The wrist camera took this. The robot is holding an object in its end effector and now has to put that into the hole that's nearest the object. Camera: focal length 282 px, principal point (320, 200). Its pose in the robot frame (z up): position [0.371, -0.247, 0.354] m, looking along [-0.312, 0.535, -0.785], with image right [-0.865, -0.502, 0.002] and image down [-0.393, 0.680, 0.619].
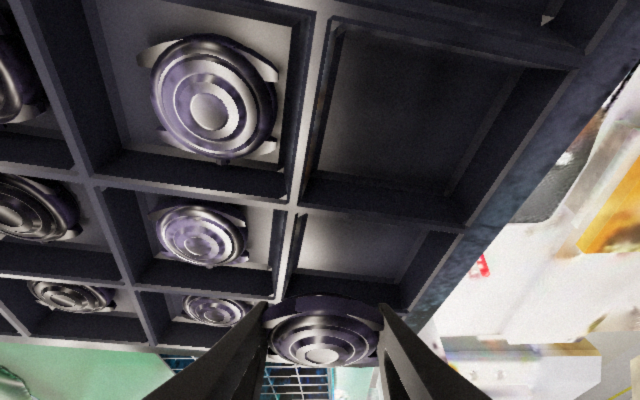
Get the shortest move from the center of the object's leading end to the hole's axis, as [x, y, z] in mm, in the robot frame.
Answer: [-18.4, -4.6, 0.0]

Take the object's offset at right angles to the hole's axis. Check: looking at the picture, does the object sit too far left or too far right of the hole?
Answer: Too far left

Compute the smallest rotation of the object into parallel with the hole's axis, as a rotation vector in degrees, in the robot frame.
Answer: [1, -1, 0]

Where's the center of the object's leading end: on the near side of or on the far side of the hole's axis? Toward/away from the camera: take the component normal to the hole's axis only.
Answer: near side

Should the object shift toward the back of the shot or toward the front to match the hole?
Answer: Toward the back

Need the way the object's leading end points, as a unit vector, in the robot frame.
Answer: [-0.02, -0.02, -1.00]

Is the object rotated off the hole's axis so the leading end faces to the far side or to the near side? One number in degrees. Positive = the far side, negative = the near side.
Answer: 0

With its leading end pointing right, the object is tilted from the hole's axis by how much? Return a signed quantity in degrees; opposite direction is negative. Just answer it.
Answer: 1

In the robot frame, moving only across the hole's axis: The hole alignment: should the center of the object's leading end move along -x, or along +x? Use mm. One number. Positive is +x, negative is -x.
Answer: -18.4
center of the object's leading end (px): (322, 320)
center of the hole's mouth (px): (362, 271)
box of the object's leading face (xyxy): [269, 289, 376, 345]
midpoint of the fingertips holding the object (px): (322, 315)
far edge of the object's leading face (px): (327, 345)
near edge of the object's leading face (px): (317, 289)
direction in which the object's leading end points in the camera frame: [0.02, -0.62, 0.78]

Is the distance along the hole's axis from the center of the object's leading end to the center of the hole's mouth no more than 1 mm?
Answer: no
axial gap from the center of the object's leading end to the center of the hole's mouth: 26.2 mm
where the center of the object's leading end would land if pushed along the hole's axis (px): (322, 264)
